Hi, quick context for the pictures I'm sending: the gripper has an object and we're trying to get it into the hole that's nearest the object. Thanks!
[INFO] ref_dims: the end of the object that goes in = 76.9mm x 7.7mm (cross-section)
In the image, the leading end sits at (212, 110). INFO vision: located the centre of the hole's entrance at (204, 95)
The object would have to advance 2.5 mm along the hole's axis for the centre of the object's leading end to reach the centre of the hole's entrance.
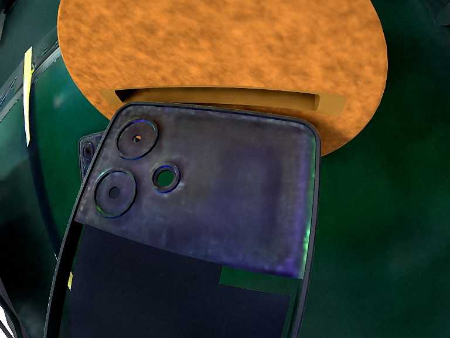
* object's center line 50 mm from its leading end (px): (173, 253)
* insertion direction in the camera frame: [0.19, -0.90, 0.39]
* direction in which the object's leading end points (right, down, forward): [0.21, -0.90, 0.38]
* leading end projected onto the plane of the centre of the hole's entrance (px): (213, 105)
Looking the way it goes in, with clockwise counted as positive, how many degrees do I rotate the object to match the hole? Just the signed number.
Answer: -4
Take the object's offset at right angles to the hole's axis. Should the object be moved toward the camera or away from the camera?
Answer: toward the camera
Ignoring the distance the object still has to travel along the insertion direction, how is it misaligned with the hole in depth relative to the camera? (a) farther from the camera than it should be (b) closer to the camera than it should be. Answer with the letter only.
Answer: a
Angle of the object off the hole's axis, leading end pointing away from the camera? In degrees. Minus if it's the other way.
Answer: 0
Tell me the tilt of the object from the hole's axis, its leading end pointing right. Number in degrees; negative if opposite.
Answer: 1
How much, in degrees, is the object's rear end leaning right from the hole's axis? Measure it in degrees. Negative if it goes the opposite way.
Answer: -1
